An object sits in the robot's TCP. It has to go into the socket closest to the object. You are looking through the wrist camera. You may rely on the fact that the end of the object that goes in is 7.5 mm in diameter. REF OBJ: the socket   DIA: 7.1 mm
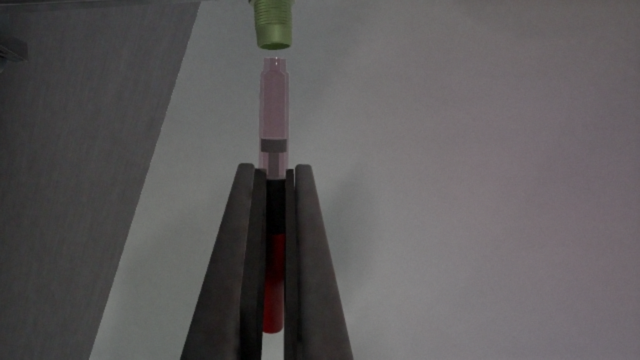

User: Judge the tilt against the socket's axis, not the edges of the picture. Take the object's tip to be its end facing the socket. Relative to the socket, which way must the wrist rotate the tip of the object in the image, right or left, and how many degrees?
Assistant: Left, 4.2 degrees
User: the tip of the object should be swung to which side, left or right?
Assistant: left
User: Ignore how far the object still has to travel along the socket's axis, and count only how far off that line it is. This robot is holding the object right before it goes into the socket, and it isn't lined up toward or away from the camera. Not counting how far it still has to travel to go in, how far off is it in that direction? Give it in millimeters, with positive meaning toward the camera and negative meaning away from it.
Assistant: -3 mm
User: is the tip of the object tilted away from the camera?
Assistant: no
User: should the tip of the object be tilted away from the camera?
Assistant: yes
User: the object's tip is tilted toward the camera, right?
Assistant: yes
